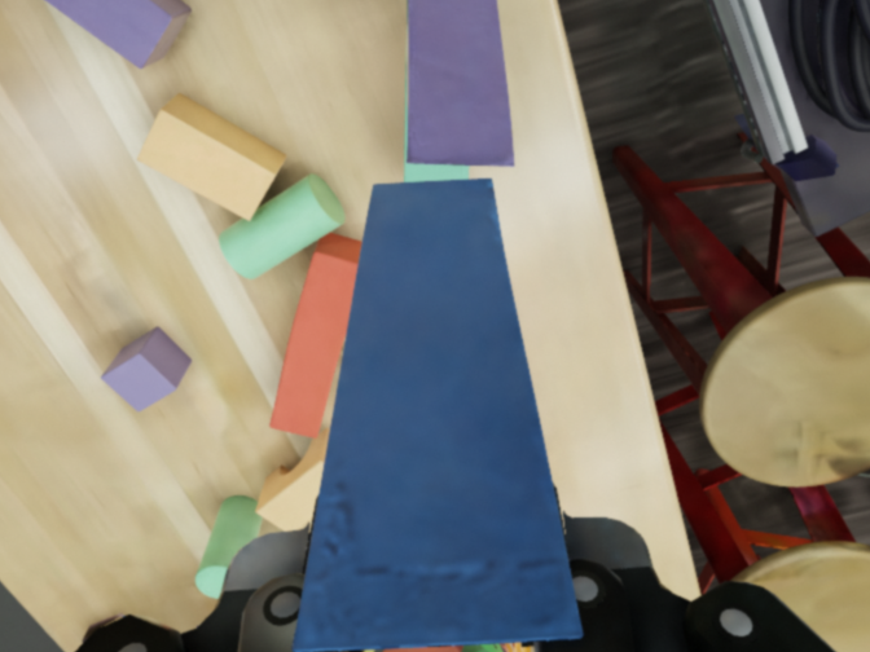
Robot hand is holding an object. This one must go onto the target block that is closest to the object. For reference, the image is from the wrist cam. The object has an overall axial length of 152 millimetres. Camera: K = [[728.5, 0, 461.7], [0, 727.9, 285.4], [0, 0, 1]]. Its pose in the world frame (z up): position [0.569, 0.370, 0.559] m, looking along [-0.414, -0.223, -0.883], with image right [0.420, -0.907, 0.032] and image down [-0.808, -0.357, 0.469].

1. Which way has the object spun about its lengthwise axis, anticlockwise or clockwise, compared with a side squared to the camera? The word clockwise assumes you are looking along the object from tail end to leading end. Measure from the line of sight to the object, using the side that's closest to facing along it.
anticlockwise
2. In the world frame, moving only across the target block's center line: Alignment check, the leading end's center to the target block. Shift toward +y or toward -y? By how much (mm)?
-y, 4 mm
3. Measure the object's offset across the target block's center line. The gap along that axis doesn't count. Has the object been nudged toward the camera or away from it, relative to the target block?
Toward it
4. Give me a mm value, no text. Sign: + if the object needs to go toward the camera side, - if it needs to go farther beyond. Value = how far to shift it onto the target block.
-8
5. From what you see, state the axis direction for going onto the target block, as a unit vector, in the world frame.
[0.00, 0.00, -1.00]
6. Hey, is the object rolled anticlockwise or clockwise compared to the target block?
anticlockwise
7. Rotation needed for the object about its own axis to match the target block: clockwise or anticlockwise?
clockwise
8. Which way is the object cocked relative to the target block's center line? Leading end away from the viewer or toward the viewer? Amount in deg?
toward, 1°
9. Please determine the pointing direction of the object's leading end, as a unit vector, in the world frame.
[0.02, 0.01, -1.00]
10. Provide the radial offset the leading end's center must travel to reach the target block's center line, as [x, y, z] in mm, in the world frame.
[-7.3, -3.6, 0.0]
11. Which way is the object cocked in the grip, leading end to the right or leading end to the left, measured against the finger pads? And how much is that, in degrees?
0°
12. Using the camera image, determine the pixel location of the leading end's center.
[437, 287]
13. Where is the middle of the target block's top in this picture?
[437, 147]
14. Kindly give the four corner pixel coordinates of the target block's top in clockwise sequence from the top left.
[404, 67], [475, 70], [467, 219], [402, 217]
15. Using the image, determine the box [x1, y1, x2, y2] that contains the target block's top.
[402, 67, 475, 219]
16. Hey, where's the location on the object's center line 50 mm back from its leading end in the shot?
[438, 377]
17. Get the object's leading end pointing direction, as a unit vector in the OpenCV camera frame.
[-0.03, -0.48, 0.87]
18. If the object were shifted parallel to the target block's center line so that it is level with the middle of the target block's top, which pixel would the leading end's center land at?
[437, 132]
